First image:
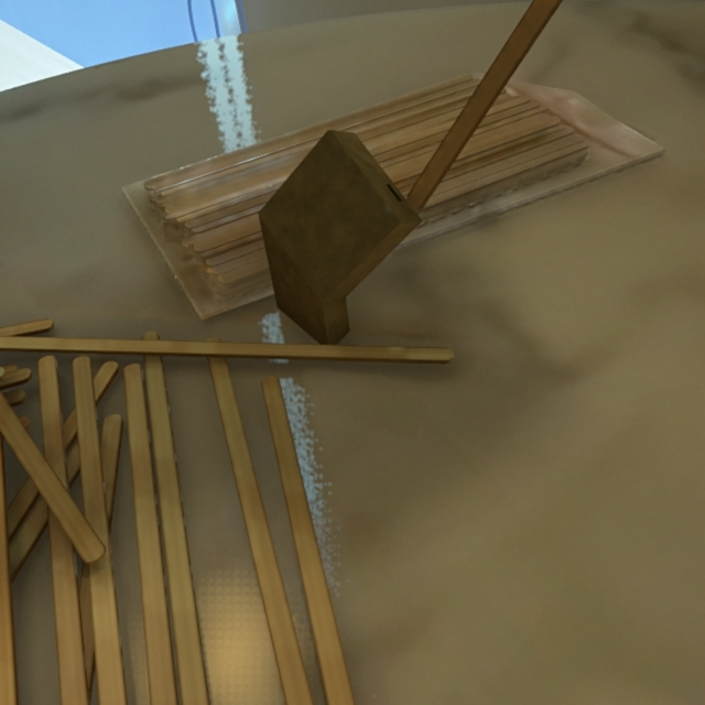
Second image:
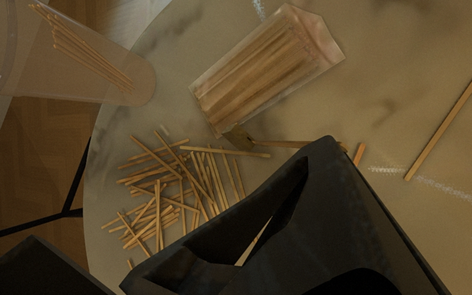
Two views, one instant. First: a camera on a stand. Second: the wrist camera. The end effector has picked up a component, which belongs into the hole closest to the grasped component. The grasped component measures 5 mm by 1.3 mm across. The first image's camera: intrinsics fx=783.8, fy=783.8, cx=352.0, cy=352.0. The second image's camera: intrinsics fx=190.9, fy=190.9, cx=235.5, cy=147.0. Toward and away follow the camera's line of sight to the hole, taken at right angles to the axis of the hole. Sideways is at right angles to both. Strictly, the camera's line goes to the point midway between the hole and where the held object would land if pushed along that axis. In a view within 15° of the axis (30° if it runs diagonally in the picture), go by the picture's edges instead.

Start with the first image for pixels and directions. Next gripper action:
Swing the component's rear end 10° to the right and 8° further from the camera, pivoting on its leading end. Move the component 6 mm to the left and 1 mm further from the camera. Then slide it straight in.
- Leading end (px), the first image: (411, 207)
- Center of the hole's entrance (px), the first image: (394, 192)
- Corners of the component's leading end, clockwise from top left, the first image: (404, 201), (407, 200), (419, 212), (416, 213)
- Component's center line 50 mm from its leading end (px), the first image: (529, 28)
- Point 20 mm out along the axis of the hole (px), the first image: (449, 135)
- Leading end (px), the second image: (253, 142)
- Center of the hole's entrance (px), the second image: (249, 139)
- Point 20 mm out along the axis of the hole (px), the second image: (258, 137)
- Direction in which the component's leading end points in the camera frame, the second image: [-0.16, -0.04, 0.99]
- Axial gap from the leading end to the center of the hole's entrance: 1 mm
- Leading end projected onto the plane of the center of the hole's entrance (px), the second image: (253, 142)
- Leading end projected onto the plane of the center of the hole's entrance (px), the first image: (408, 210)
